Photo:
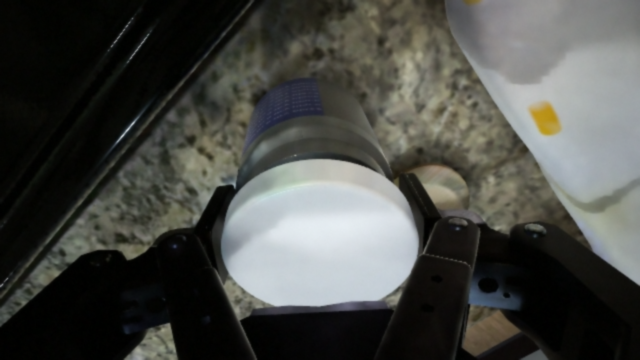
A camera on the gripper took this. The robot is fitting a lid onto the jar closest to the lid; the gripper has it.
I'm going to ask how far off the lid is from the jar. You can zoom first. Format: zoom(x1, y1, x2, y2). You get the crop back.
zoom(200, 80, 470, 350)
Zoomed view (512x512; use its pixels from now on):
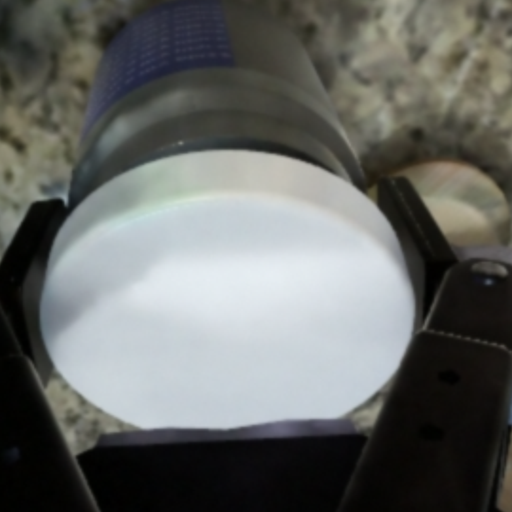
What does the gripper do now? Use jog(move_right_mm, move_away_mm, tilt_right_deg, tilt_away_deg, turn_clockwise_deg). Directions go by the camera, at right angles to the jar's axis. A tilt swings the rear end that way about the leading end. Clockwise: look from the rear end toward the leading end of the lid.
jog(-0.1, -0.4, 3, -8, 0)
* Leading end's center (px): (227, 292)
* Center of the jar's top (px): (224, 272)
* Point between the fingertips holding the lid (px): (224, 217)
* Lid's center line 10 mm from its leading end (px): (227, 335)
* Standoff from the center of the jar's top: 6 mm
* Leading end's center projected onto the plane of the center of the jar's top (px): (225, 274)
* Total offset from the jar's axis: 0 mm
